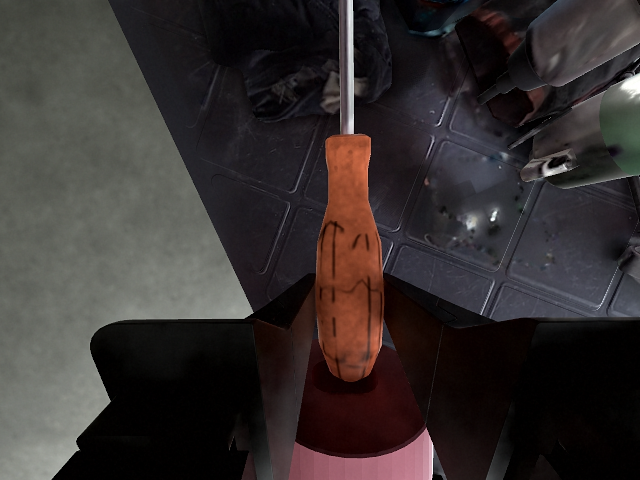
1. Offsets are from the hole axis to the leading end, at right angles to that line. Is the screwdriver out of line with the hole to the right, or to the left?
right
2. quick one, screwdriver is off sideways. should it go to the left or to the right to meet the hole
to the left
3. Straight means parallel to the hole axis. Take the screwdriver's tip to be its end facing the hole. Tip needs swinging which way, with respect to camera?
Toward the camera.
